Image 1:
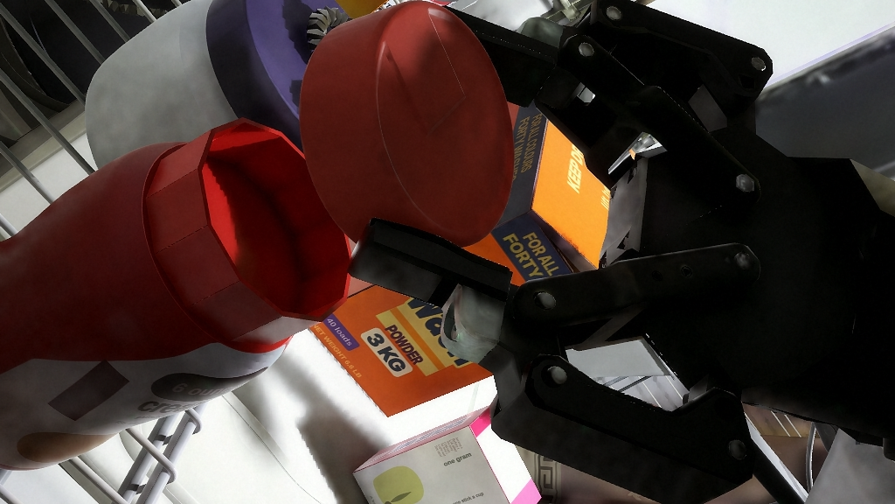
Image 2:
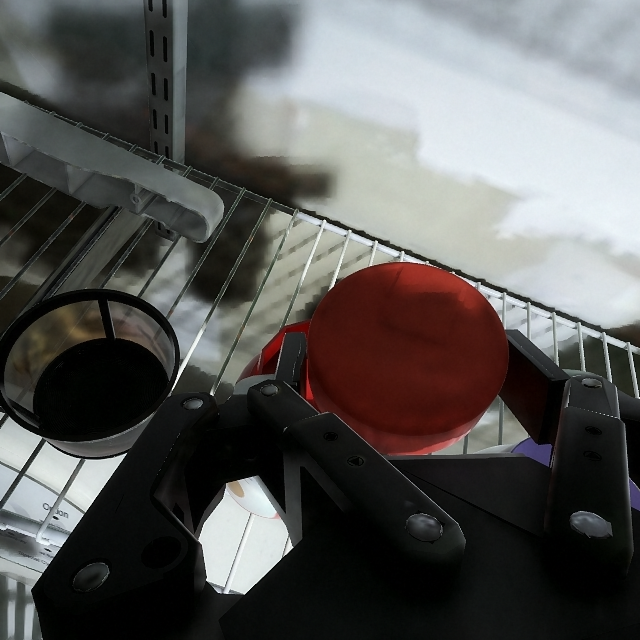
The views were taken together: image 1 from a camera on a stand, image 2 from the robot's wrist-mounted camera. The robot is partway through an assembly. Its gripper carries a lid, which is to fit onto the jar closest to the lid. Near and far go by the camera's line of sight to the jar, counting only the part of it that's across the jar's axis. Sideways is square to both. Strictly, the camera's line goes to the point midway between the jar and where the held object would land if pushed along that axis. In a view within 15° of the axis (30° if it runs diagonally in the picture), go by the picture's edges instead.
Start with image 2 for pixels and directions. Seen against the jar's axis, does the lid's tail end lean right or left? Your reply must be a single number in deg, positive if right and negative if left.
-12
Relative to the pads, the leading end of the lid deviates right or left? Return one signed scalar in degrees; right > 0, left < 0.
1
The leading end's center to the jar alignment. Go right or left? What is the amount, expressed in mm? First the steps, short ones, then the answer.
Leading end at [398, 367], jar at [328, 377]
Gap along the axis ≈ 27.0 mm
Pushed straight on, it lands at [372, 397]
Its miss has a component of 46.3 px right
Scale that way ≈ 2.51 px/mm
Offset = 46.3 / 2.51 = 18.4 mm
Final answer: left, 18.4 mm
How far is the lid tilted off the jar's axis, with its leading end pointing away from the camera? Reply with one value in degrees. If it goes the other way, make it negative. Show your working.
Leading end at [398, 367]
20 mm back along its center line: [405, 340]
If it were straight, that would be at [422, 340]
The difference has a component of 8.7 px closer to the camera
At about 2.41 px/mm, that's 8.7 / 2.41 = 3.6 mm
Its tail end leans asin(3.6 / 20) = 10° that way, so its leading end points farther from the camera
Final answer: 10
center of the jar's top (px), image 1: [282, 217]
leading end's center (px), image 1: [382, 141]
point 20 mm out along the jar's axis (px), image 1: [342, 186]
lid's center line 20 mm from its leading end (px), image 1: [443, 124]
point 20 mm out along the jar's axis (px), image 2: [343, 354]
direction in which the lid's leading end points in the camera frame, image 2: [0.03, 0.52, 0.85]
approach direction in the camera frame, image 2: [-0.25, 0.53, 0.81]
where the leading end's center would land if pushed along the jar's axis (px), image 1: [305, 183]
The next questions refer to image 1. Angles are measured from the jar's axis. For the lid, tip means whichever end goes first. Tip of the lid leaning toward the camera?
No
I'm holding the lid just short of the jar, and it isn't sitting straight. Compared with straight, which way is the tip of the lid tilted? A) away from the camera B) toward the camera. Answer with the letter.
A
